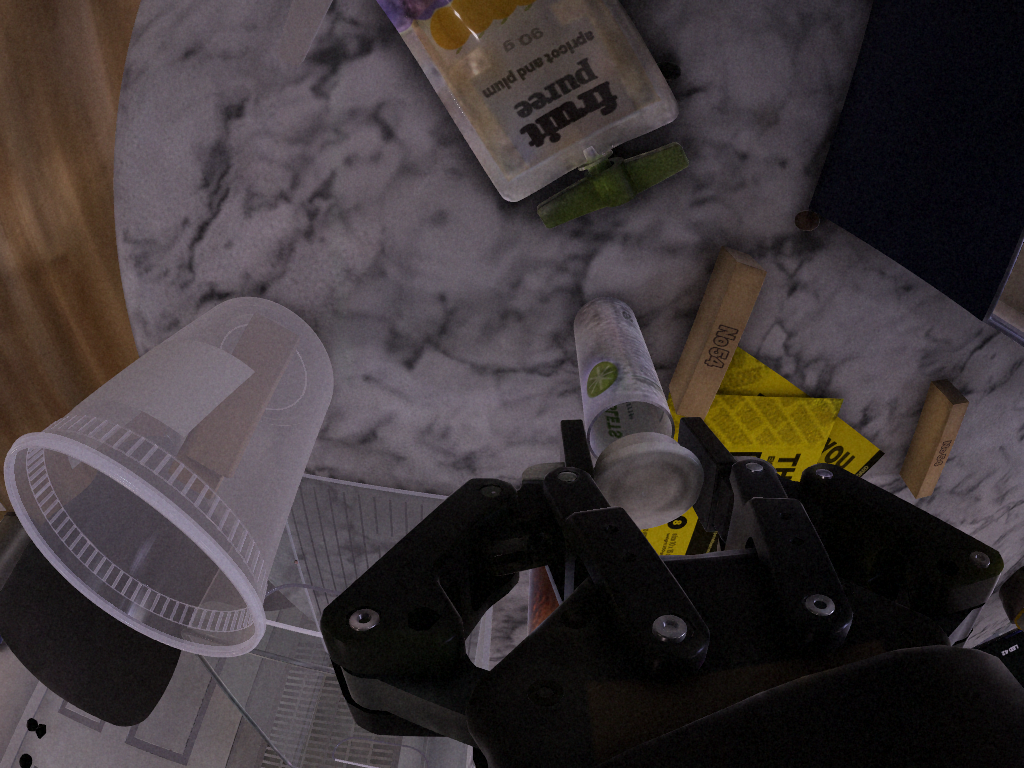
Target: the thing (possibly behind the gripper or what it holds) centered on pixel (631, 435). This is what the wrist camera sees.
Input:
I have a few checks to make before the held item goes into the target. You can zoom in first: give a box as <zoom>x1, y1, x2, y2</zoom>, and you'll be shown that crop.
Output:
<zoom>530, 310, 740, 520</zoom>
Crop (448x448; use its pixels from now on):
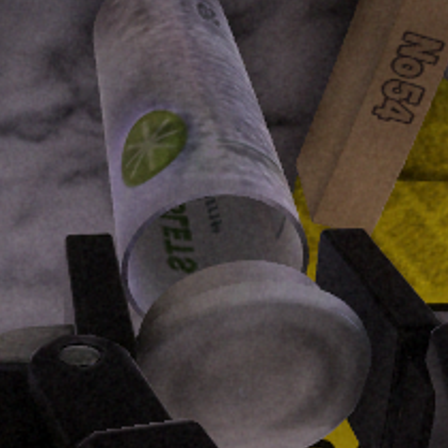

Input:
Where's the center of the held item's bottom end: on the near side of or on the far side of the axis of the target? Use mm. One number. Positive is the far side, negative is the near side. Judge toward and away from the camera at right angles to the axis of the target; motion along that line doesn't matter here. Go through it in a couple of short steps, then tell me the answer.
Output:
Leading end at (234, 333), target at (215, 268)
Gap along the axis ≈ 19.1 mm
Pushed straight in, it lands at (216, 250)
Its miss has a component of 16.8 px to the near side
Scale that way ≈ 5.02 px/mm
Offset = 16.8 / 5.02 = 3.3 mm
So: -3.3

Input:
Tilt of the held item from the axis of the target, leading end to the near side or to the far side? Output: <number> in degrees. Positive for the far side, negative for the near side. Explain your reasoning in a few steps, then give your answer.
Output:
If it were straight, the held item would be seen about 43° from end-on
It's seen about 47° from end-on
Its rear end leans 47 - 43 = 4° to the far side, so its leading end points to the near side
So: -4

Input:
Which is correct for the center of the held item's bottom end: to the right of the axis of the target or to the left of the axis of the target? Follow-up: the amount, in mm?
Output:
right, 0.7 mm

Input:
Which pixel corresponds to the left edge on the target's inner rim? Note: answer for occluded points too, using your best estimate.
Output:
(128, 287)

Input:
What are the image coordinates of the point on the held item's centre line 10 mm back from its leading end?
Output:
(246, 386)

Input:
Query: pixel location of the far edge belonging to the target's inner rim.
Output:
(229, 332)

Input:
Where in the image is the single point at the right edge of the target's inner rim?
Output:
(303, 247)

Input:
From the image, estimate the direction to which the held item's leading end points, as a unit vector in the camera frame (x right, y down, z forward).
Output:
[0.01, -0.59, 0.81]

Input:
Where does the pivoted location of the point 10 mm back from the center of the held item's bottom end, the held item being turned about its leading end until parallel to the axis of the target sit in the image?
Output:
(244, 383)

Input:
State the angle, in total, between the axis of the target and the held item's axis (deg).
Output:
4°

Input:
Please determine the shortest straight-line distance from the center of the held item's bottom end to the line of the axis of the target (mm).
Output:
3.4 mm
